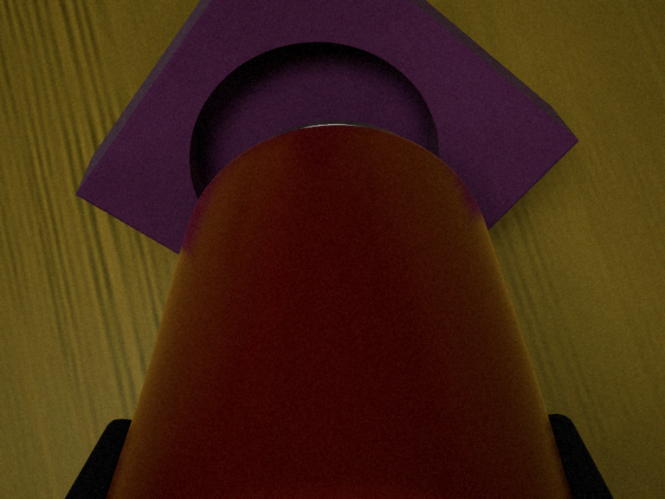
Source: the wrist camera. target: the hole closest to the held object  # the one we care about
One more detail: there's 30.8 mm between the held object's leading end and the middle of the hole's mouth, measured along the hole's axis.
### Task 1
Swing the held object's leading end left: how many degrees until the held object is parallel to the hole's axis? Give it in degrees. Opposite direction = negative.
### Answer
4
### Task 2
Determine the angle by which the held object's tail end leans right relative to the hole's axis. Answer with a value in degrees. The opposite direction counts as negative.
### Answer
-4
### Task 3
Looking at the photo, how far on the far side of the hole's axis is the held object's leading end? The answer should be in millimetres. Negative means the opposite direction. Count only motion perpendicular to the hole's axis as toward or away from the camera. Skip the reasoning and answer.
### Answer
1
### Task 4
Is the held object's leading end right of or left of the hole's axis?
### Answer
right
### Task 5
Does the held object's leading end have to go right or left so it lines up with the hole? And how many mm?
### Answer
3 mm left
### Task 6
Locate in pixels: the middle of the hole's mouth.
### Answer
[315, 164]
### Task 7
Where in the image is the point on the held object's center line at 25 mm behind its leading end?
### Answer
[335, 287]
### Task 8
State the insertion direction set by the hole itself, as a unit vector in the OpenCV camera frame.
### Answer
[-0.07, -0.54, 0.84]
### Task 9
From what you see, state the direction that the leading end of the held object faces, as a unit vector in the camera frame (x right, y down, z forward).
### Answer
[0.00, -0.54, 0.84]
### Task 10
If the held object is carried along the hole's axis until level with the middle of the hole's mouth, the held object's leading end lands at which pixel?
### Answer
[327, 165]
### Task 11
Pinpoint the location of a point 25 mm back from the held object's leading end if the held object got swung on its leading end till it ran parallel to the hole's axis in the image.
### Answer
[344, 286]
